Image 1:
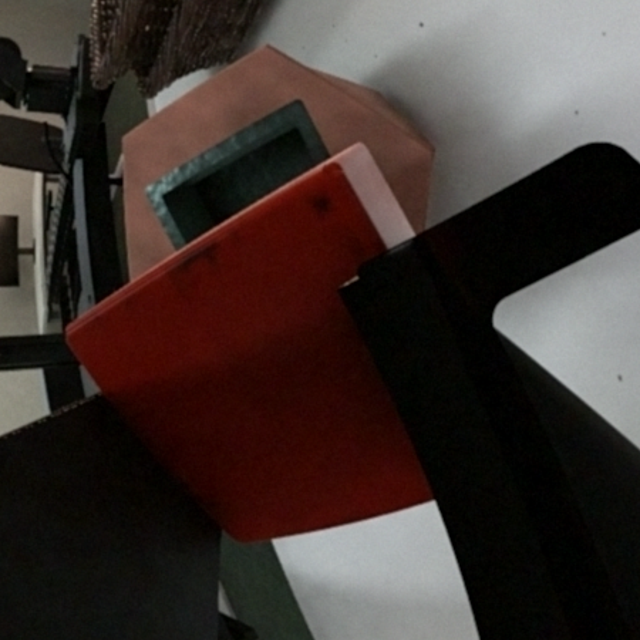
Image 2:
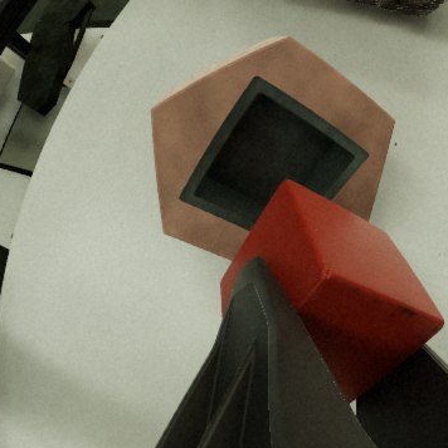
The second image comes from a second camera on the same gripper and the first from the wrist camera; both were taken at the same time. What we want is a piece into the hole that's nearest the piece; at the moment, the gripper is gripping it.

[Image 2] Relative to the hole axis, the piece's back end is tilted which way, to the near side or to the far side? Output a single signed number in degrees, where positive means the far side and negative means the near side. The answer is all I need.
0

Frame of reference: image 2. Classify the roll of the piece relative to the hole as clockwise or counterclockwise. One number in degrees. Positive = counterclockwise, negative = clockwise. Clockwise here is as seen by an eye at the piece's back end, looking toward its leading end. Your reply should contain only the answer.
4

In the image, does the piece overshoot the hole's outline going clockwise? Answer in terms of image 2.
No.

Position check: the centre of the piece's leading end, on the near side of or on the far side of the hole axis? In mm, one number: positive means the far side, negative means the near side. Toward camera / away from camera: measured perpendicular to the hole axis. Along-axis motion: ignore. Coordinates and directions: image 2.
24

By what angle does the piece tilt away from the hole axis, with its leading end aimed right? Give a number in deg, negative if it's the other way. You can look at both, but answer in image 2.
0
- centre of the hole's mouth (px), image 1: x=260, y=232
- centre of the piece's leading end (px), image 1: x=323, y=286
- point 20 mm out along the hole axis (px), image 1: x=239, y=251
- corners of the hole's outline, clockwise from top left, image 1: x=160, y=195, x=293, y=119, x=370, y=272, x=234, y=328
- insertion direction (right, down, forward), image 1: [0.15, -0.26, 0.95]
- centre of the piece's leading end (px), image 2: x=303, y=255
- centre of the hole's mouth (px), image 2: x=275, y=172
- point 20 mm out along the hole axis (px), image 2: x=283, y=193
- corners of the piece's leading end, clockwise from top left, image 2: x=284, y=176, x=387, y=232, x=317, y=312, x=218, y=281
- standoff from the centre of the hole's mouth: 29 mm
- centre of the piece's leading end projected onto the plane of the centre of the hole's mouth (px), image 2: x=289, y=218
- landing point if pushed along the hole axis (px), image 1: x=337, y=251
